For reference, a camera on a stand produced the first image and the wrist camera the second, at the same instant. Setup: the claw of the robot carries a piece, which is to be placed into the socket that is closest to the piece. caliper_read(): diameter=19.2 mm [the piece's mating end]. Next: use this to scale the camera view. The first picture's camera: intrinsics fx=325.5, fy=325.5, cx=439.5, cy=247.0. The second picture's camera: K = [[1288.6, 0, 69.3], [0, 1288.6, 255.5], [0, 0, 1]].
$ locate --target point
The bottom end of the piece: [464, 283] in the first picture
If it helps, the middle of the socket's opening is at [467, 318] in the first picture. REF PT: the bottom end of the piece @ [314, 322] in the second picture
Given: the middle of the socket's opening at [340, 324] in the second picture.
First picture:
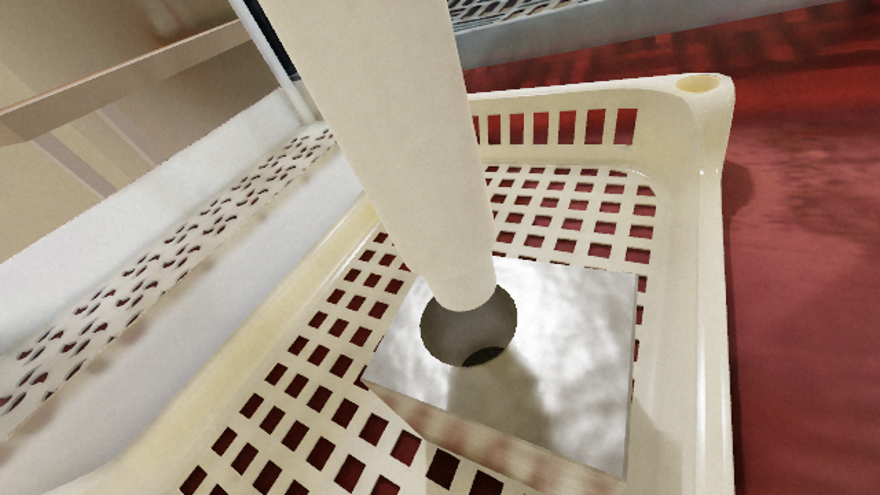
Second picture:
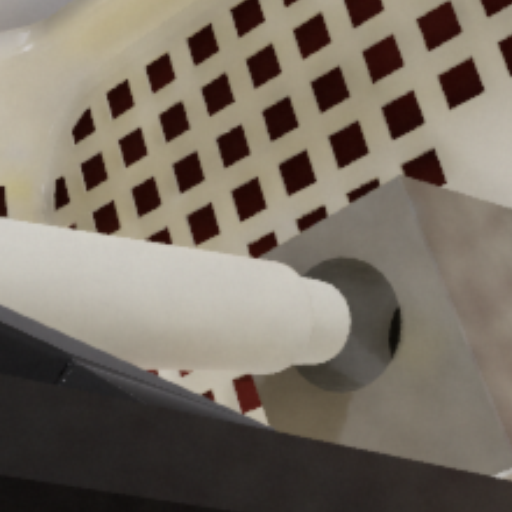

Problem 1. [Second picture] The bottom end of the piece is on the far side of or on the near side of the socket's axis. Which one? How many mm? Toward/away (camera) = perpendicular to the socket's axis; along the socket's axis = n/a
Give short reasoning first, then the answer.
The second picture: leading end at [314, 322], socket at [340, 324]
The first picture: leading end at [464, 283], socket at [467, 318]
Let g be the gap along the axis, d the offset away from the second picture's camera, and s the offset downward in the second picture
s ≈ 0.2 mm
In the second picture it looks 4.5 mm out along the axis: 0.53 g + 0.85 d = 4.5
In the first picture it looks 7.4 mm out along the axis: 0.56 g - 0.27 d - 0.78 s = 7.4
Solving: g = 12.3 mm, d = -2.4 mm
Answer: Near side, 2.4 mm

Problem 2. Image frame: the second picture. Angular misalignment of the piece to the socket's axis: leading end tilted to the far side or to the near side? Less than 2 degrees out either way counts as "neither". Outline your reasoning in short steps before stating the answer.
If it were straight, the piece would be seen about 33° from end-on
It's seen about 34° from end-on
Its back end leans 34 - 33 = 1° to the far side, so its leading end points to the near side
Answer: neither

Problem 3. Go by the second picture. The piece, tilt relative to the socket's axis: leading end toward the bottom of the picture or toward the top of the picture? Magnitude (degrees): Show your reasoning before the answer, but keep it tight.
Leading end at [314, 322]
50 mm back along its center line: [125, 303]
If it were straight, that would be at [129, 298]
The difference has a component of 5.5 px toward the bottom of the picture
At about 6.68 px/mm, that's 5.5 / 6.68 = 0.8 mm
Its back end leans asin(0.8 / 50) = 1° that way, so its leading end points toward the top of the picture
Answer: Up, 1 degree

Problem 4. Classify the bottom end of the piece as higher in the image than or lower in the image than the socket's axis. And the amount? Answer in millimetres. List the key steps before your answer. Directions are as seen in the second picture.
Leading end at [314, 322], socket at [340, 324]
Gap along the axis ≈ 12.3 mm
Pushed straight in, it lands at [351, 327]
Its miss has a component of 1.0 px toward the bottom of the picture
Scale that way ≈ 5.41 px/mm
Offset = 1.0 / 5.41 = 0.2 mm
Answer: Lower, 0.2 mm
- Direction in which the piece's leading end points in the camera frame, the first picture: [0.28, 0.67, 0.69]
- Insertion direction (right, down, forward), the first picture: [0.27, 0.68, 0.68]
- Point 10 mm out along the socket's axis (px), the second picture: [310, 320]
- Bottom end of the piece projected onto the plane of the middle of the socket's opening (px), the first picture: [475, 312]
